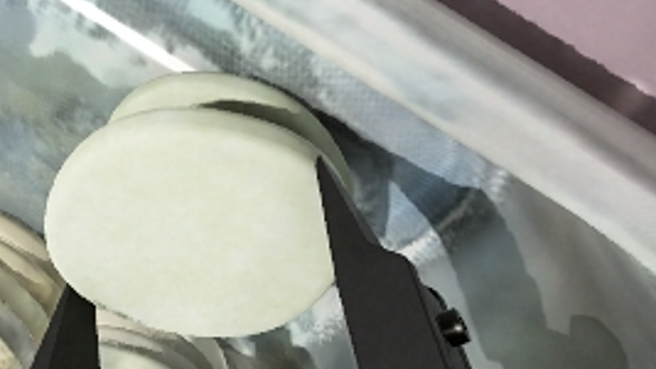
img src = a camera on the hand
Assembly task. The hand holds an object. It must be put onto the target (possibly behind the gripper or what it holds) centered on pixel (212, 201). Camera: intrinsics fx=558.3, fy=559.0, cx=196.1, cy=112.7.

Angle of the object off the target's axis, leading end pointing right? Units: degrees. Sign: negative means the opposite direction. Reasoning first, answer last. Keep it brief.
Leading end at [197, 222]
10 mm back along its center line: [195, 252]
If it were straight, that would be at [184, 250]
The difference has a component of 11.0 px right
At about 4.16 px/mm, that's 11.0 / 4.16 = 2.6 mm
Its back end leans asin(2.6 / 10) = 15° that way, so its leading end points left
Answer: -15

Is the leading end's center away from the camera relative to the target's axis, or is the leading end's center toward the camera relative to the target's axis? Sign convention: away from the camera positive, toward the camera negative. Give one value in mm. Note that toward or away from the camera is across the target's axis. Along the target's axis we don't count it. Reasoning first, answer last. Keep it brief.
Leading end at [197, 222], target at [212, 201]
Gap along the axis ≈ 14.8 mm
Pushed straight on, it lands at [215, 187]
Its miss has a component of 13.8 px toward the camera
Scale that way ≈ 2.6 px/mm
Offset = 13.8 / 2.6 = 5.3 mm
Answer: -5.3
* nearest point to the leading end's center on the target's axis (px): [195, 237]
